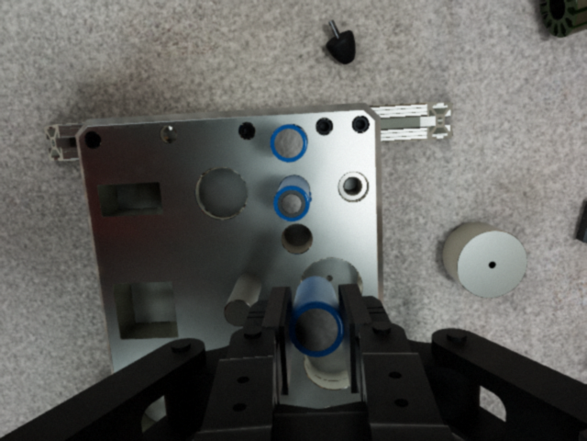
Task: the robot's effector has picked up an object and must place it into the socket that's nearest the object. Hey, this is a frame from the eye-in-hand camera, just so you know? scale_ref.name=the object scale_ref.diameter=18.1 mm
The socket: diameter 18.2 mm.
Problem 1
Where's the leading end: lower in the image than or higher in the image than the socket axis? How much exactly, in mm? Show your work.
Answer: Leading end at (315, 295), socket at (297, 239)
Gap along the axis ≈ 66.3 mm
Pushed straight in, it lands at (312, 256)
Its miss has a component of 16.9 px down in the image
Scale that way ≈ 1.57 px/mm
Offset = 16.9 / 1.57 = 10.8 mm
Answer: 10.8 mm lower
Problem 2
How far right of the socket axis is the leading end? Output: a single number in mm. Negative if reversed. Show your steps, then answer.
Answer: Leading end at (315, 295), socket at (297, 239)
Gap along the axis ≈ 66.3 mm
Pushed straight in, it lands at (312, 256)
Its miss has a component of 15.6 px right
Scale that way ≈ 1.62 px/mm
Offset = 15.6 / 1.62 = 9.6 mm
Answer: 9.6
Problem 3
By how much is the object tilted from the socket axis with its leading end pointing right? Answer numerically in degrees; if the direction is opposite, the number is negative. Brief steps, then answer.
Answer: Leading end at (315, 295)
50 mm back along its center line: (316, 320)
If it were straight, that would be at (319, 346)
The difference has a component of 3.5 px left
At about 2.82 px/mm, that's 3.5 / 2.82 = 1.2 mm
Its back end leans asin(1.2 / 50) = 1° that way, so its leading end points right
Answer: 1
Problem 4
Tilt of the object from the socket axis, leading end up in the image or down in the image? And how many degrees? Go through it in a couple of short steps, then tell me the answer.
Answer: Leading end at (315, 295)
50 mm back along its center line: (316, 320)
If it were straight, that would be at (319, 346)
The difference has a component of 25.2 px up in the image
At about 2.63 px/mm, that's 25.2 / 2.63 = 9.6 mm
Its back end leans asin(9.6 / 50) = 11° that way, so its leading end points down in the image
Answer: 11° down
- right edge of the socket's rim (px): (312, 239)
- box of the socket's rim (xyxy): [282, 224, 311, 253]
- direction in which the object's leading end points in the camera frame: [0.05, 0.00, 1.00]
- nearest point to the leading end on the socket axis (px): (294, 273)
